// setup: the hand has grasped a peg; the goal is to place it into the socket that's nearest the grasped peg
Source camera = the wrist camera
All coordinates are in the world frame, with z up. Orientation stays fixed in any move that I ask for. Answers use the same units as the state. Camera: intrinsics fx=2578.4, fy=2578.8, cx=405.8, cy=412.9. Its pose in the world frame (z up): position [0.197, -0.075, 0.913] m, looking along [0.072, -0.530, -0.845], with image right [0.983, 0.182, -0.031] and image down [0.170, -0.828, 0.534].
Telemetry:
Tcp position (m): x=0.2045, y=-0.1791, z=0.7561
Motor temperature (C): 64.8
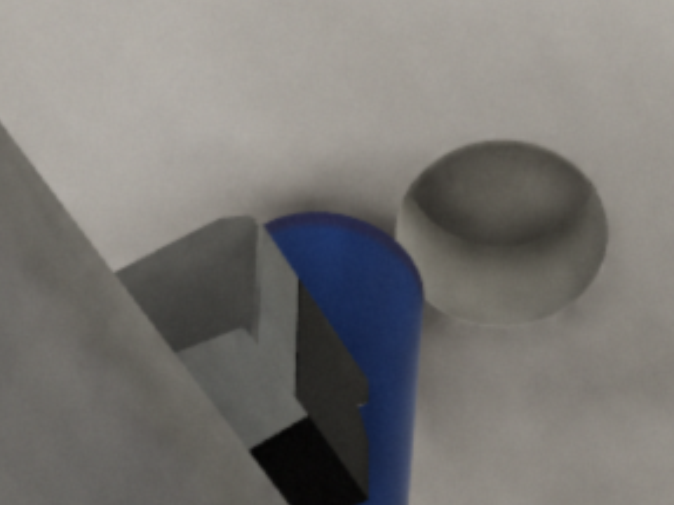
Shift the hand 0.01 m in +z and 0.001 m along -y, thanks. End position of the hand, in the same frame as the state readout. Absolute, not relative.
x=0.2045, y=-0.1801, z=0.7661
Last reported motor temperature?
64.8 C
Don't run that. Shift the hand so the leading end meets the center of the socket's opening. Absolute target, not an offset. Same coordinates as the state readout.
x=0.2179, y=-0.1736, z=0.7521
